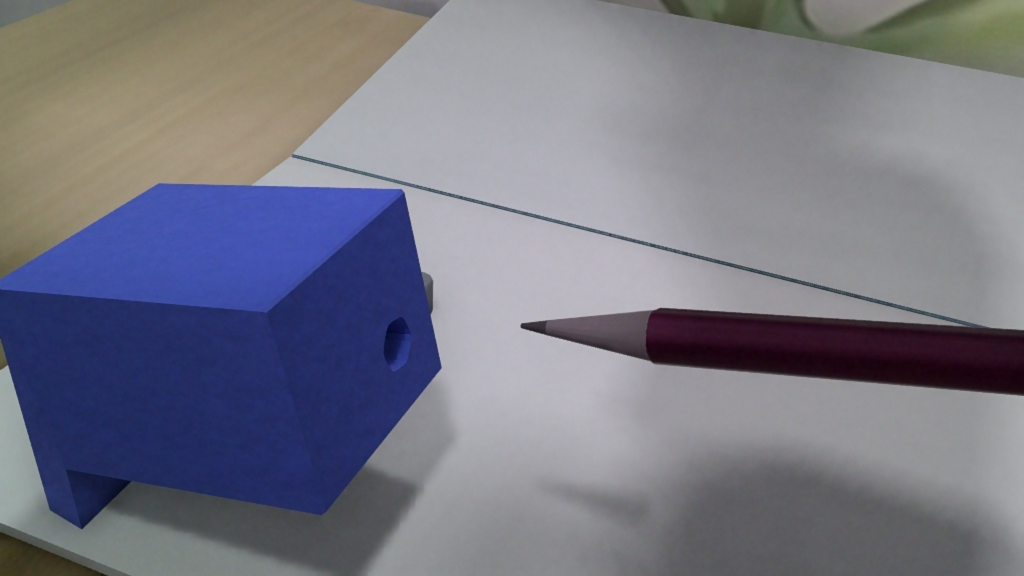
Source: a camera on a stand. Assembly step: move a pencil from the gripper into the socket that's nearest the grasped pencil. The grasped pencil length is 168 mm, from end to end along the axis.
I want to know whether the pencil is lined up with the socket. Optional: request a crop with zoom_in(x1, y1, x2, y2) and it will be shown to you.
zoom_in(320, 136, 760, 576)
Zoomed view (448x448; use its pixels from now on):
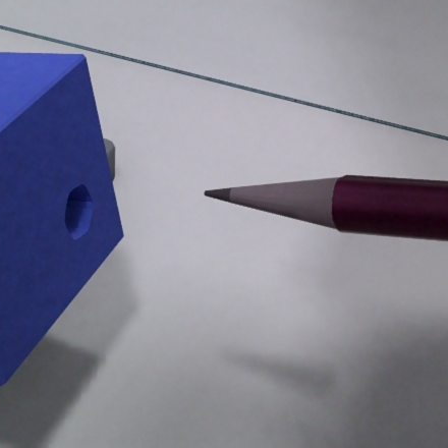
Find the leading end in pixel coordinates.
[205, 193]
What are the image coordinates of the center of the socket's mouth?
[78, 211]
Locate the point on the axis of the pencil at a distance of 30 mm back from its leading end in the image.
[401, 207]
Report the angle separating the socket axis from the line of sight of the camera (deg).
60 deg
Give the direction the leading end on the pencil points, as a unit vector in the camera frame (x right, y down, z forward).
[-0.91, -0.05, 0.41]
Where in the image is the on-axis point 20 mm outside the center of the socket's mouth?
[186, 222]
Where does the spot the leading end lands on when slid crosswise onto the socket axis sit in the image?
[222, 225]
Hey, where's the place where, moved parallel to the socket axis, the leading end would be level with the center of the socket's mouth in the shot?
[56, 181]
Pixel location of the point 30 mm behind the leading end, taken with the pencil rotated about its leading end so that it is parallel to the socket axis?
[402, 209]
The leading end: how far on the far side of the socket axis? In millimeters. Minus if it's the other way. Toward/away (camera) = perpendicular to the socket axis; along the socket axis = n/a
-8.2
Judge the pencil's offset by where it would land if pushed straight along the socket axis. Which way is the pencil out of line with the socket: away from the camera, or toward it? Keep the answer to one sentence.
It is out of line toward the camera.
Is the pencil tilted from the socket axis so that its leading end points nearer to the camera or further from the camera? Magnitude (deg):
further, 1 deg
